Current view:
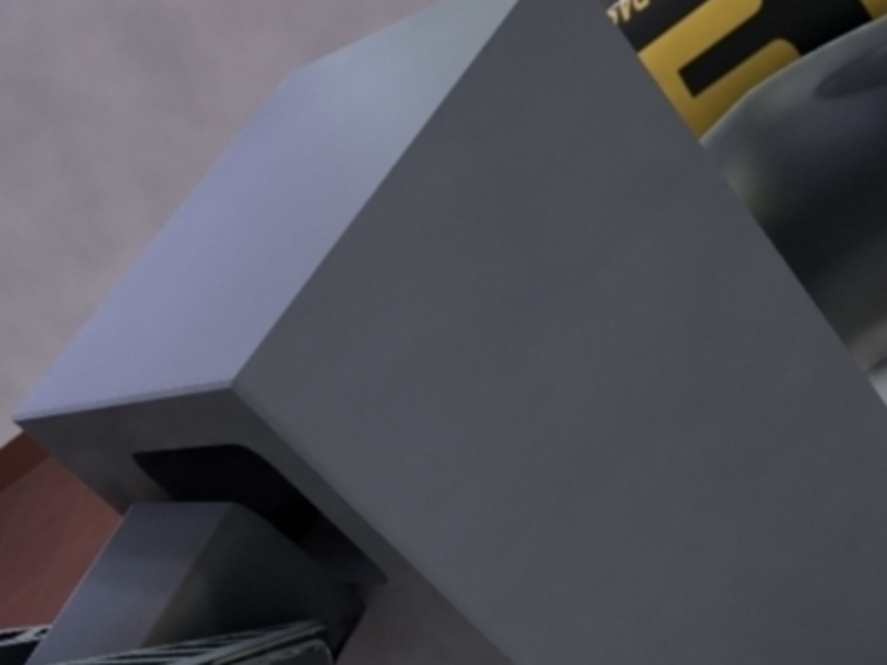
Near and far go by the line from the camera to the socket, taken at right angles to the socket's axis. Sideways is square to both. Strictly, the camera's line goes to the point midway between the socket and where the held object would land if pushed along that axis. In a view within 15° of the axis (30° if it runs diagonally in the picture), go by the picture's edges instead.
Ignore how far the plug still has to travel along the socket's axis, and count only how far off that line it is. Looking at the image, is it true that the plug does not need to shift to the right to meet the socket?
Yes
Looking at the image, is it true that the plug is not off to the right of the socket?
No
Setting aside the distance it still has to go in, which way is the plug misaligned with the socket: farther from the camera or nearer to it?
Farther
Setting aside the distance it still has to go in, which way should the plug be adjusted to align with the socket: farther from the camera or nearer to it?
Nearer
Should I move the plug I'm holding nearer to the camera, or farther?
I should move it nearer.
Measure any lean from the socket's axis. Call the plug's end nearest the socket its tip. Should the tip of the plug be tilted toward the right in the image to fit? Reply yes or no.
yes
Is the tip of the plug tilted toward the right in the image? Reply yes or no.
no
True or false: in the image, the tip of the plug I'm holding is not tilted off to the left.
False
